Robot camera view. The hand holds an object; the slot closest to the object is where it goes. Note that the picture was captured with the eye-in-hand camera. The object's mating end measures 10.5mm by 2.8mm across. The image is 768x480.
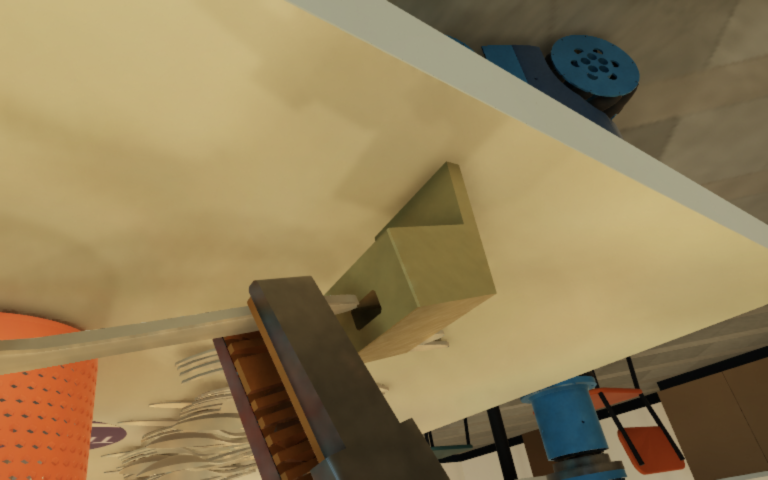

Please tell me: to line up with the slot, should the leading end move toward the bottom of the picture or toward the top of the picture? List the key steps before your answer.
Leading end at (356, 302), slot at (365, 310)
Gap along the axis ≈ 2.2 mm
Pushed straight in, it lands at (362, 301)
Its miss has a component of 10.0 px toward the top of the picture
Scale that way ≈ 3.56 px/mm
Offset = 10.0 / 3.56 = 2.8 mm
Answer: down
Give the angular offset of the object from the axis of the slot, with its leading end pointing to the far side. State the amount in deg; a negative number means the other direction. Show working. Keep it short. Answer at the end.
If it were straight, the object would be seen about 57° from end-on
It's seen about 45° from end-on
Its back end leans 57 - 45 = 12° to the near side, so its leading end points to the far side
Answer: 12
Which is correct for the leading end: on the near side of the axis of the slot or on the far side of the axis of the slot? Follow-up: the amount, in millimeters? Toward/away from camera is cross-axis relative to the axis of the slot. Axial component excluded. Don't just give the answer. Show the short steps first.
Leading end at (356, 302), slot at (365, 310)
Gap along the axis ≈ 2.2 mm
Pushed straight in, it lands at (362, 301)
Its miss has a component of 1.3 px to the far side
Scale that way ≈ 1.97 px/mm
Offset = 1.3 / 1.97 = 0.7 mm
Answer: far side, 0.7 mm
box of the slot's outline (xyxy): [350, 288, 382, 332]
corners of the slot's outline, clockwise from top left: (350, 310), (374, 288), (382, 311), (357, 332)
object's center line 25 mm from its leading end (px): (284, 313)
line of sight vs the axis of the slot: 56°
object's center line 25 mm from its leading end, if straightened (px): (273, 314)
